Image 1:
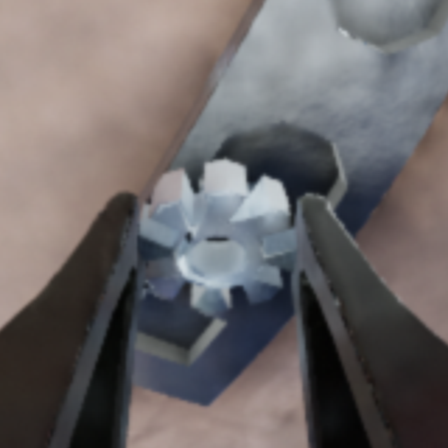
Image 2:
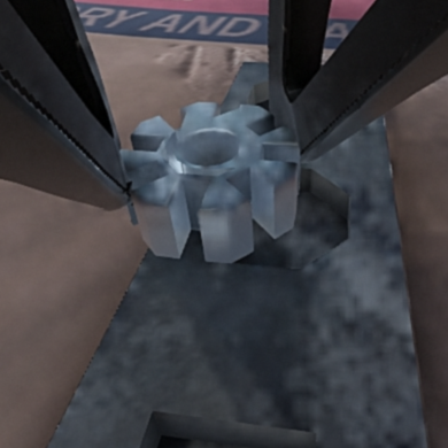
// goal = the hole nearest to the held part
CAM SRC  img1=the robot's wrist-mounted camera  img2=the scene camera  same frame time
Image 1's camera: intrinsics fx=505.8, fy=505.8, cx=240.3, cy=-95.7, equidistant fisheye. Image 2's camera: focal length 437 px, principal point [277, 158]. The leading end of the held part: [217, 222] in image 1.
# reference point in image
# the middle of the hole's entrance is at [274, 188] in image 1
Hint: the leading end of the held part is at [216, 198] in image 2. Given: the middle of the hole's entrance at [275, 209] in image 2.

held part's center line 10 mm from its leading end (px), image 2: [211, 155]
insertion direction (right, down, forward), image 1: [-0.06, 0.04, 1.00]
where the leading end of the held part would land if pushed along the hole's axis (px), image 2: [220, 234]
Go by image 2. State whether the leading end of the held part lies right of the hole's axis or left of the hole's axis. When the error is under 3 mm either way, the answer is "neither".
left
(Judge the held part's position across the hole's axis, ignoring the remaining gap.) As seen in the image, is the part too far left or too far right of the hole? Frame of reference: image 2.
Too far left
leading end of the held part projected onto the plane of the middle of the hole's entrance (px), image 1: [216, 200]
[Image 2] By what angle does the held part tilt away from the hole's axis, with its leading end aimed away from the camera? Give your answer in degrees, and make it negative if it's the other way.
3
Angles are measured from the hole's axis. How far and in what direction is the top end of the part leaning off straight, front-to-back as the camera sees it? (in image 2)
3° toward the camera
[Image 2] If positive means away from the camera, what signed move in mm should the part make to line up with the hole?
+6 mm
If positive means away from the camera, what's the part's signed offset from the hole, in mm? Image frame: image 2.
-6 mm
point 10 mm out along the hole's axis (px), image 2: [275, 172]
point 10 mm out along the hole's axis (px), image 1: [280, 210]
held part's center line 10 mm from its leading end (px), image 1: [217, 251]
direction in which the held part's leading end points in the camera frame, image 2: [0.00, 0.80, 0.60]
